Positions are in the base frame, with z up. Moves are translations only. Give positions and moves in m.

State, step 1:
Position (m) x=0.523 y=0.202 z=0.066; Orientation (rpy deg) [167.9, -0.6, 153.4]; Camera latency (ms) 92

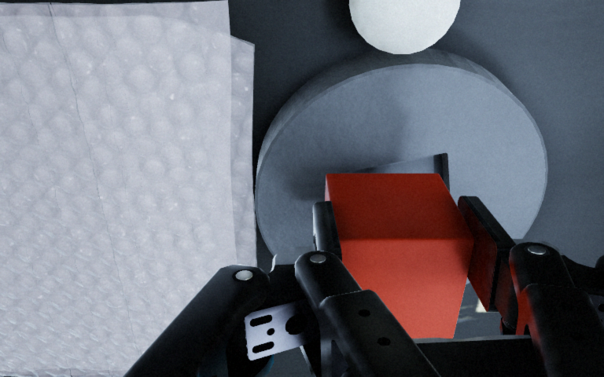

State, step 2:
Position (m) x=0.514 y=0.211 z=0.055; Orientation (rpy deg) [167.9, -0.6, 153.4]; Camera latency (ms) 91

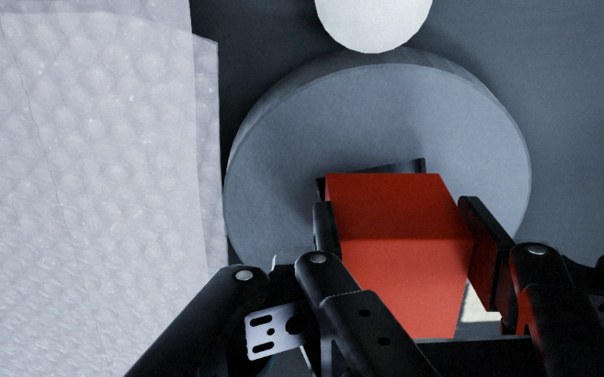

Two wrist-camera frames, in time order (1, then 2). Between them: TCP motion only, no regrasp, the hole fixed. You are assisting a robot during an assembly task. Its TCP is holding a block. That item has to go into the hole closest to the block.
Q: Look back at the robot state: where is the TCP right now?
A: x=0.514 y=0.211 z=0.055
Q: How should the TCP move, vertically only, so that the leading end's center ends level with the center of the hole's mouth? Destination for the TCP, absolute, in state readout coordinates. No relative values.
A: x=0.514 y=0.211 z=0.043
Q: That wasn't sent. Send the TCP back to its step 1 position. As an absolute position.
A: x=0.523 y=0.202 z=0.066
